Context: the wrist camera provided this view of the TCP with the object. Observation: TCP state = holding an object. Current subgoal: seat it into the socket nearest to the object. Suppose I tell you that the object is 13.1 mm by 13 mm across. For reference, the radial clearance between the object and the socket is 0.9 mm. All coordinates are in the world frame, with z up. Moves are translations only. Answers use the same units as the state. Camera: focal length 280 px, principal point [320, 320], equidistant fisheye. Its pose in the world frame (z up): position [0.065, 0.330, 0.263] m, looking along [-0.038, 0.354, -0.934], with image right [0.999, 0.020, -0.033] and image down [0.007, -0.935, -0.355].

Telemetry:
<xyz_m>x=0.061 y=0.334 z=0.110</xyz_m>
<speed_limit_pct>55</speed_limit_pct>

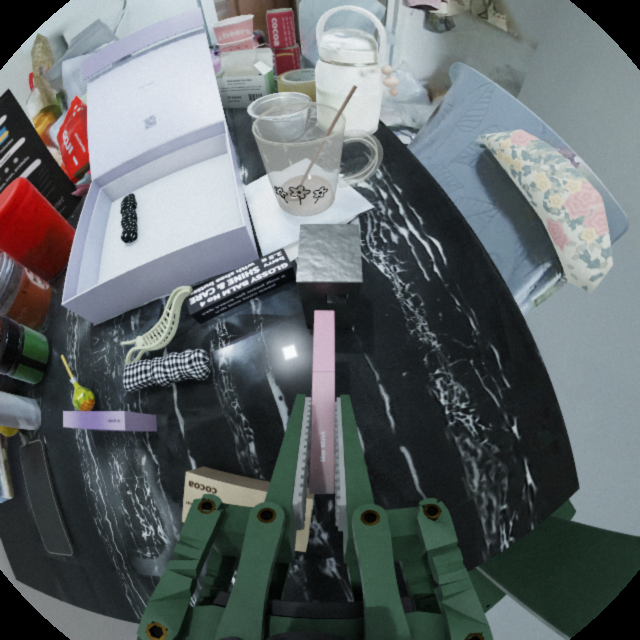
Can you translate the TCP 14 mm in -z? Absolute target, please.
x=0.061 y=0.334 z=0.096
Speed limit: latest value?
55%
